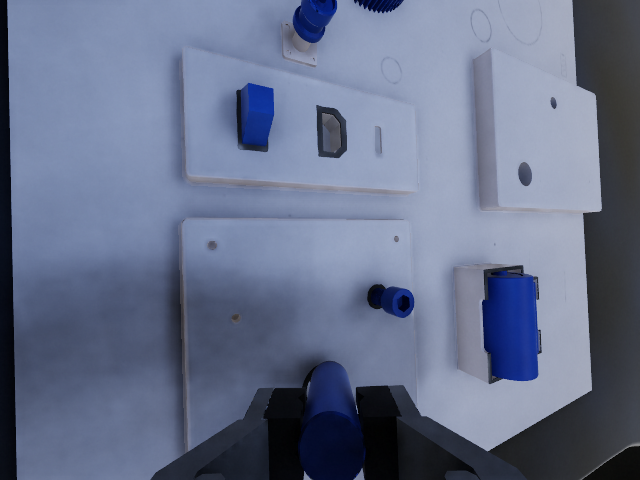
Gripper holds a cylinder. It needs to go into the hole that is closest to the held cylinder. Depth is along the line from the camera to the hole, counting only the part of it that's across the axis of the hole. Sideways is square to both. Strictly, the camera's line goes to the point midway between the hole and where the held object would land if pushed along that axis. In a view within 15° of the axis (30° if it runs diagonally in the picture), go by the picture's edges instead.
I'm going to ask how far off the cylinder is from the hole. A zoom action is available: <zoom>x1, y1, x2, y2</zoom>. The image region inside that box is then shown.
<zoom>260, 250, 490, 480</zoom>
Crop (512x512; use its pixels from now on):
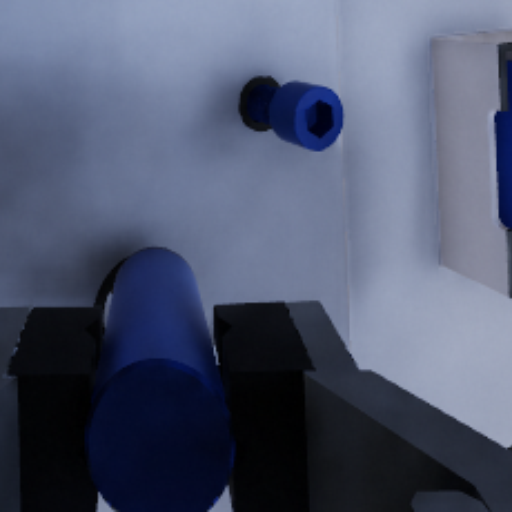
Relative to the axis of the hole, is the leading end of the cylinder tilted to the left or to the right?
Right
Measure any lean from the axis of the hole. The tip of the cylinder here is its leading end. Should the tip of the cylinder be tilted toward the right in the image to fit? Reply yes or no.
no
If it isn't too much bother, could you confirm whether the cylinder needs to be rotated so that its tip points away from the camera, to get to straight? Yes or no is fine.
No
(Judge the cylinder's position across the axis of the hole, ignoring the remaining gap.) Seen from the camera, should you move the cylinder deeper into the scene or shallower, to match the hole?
Deeper
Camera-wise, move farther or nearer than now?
Farther
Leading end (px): (155, 291)
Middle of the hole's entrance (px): (142, 308)
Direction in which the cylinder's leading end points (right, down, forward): [0.03, 0.21, 0.98]
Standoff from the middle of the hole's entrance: 6.9 mm
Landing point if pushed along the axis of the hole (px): (140, 275)
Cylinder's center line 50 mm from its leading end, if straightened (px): (356, 498)
